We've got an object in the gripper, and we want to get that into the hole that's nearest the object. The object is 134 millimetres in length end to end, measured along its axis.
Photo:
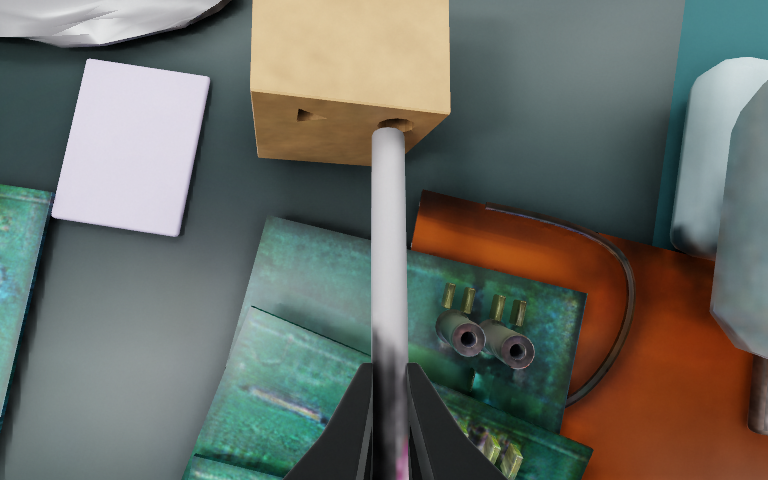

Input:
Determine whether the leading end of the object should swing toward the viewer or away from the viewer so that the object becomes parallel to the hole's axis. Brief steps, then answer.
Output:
If it were straight, the object would be seen about 70° from end-on
It's seen about 62° from end-on
Its back end leans 70 - 62 = 8° toward the viewer, so its leading end points away from the viewer
Final answer: toward
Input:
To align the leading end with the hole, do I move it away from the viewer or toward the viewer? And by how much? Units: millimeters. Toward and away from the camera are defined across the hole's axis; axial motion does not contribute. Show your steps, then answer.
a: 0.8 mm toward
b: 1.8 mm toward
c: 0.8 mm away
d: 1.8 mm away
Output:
Leading end at [388, 134], hole at [396, 125]
Gap along the axis ≈ 1.9 mm
Pushed straight in, it lands at [388, 128]
Its miss has a component of 2.2 px away from the viewer
Scale that way ≈ 1.22 px/mm
Offset = 2.2 / 1.22 = 1.8 mm
Final answer: b
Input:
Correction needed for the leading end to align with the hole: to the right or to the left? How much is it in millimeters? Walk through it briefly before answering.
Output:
Leading end at [388, 134], hole at [396, 125]
Gap along the axis ≈ 1.9 mm
Pushed straight in, it lands at [388, 128]
Its miss has a component of 8.1 px to the left
Scale that way ≈ 3.29 px/mm
Offset = 8.1 / 3.29 = 2.5 mm
Final answer: 2.5 mm right
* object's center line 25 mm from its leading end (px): [388, 212]
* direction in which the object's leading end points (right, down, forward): [0.00, -0.97, 0.23]
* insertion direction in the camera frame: [0.00, -1.00, 0.09]
